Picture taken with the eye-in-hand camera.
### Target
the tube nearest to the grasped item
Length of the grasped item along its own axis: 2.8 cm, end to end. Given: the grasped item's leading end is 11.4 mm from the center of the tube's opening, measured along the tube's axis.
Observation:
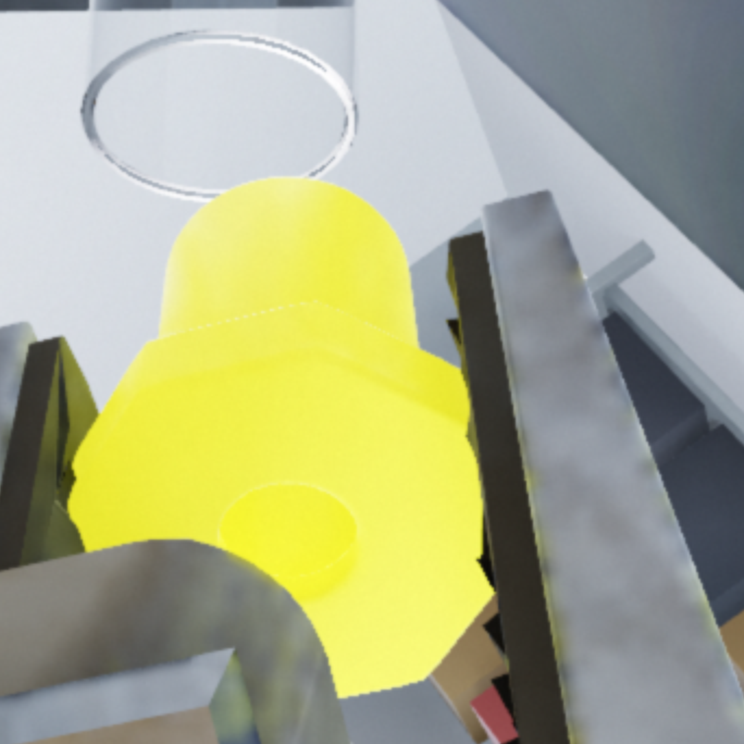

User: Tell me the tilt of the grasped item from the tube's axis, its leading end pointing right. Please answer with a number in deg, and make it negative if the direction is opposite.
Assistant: 0
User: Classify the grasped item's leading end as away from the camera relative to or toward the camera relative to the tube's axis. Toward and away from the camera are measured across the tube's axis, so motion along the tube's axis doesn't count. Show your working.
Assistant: Leading end at (286,282), tube at (219,125)
Gap along the axis ≈ 11.4 mm
Pushed straight in, it lands at (288,141)
Its miss has a component of 15.5 px away from the camera
Scale that way ≈ 8.76 px/mm
Offset = 15.5 / 8.76 = 1.8 mm
Final answer: Away
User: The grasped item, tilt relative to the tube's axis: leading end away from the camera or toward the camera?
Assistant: Away
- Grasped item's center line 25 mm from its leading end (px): (288,506)
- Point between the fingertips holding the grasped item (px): (306,447)
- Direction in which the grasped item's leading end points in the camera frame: [0.06, -0.53, 0.85]
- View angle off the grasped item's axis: 30°
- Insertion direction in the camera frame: [0.05, -0.86, 0.50]
